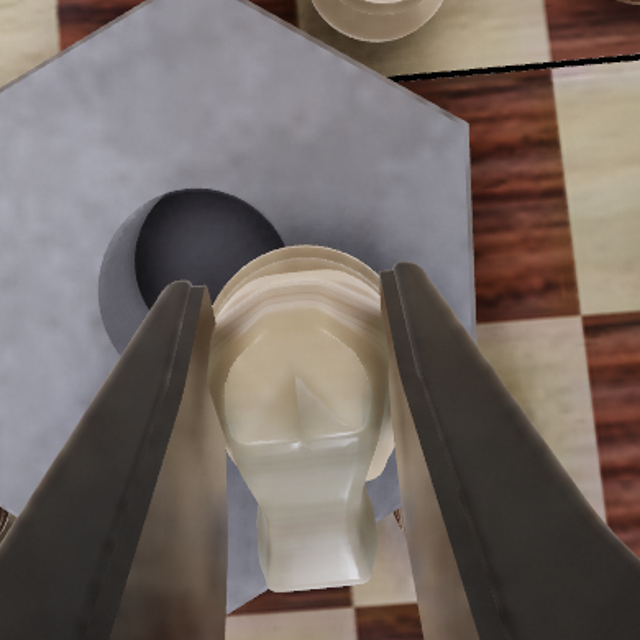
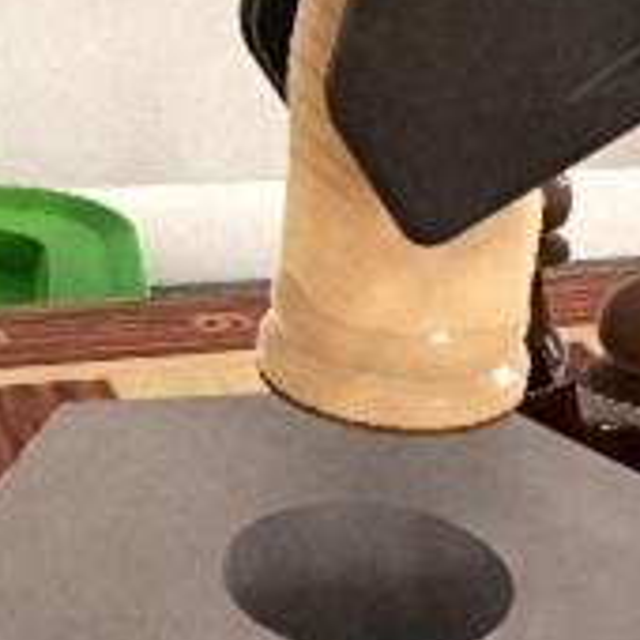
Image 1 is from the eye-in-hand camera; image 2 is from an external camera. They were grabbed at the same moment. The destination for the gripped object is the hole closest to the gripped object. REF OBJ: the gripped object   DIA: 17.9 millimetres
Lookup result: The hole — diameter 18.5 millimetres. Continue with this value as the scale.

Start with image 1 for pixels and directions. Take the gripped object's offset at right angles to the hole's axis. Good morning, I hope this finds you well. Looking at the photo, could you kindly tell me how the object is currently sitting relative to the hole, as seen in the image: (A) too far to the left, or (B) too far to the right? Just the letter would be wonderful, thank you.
B

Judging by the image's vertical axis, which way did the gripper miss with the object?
Down
